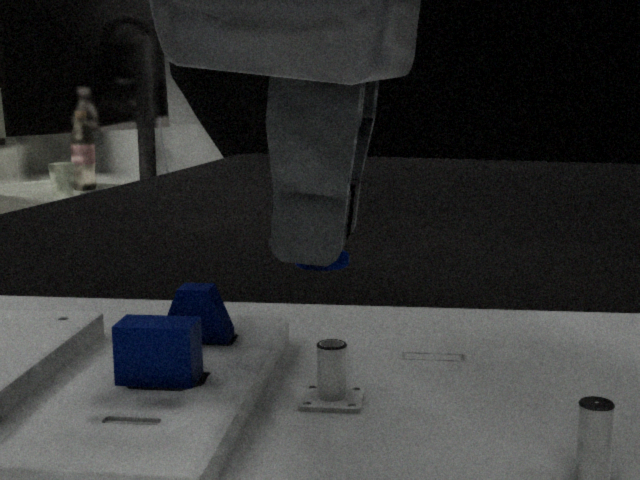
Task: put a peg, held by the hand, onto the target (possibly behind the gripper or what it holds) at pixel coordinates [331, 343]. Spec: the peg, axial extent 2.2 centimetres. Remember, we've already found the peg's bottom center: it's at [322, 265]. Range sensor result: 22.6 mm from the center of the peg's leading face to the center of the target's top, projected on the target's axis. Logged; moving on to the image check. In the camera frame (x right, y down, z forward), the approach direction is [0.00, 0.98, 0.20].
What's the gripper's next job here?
Move the peg 2.5 mm right and 1.8 mm away from the camera. Then guide it straight on.
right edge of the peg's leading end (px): [349, 265]
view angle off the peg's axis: 78°
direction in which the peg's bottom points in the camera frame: [0.00, 0.98, 0.19]
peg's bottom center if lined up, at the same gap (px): [331, 263]
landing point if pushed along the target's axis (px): [322, 345]
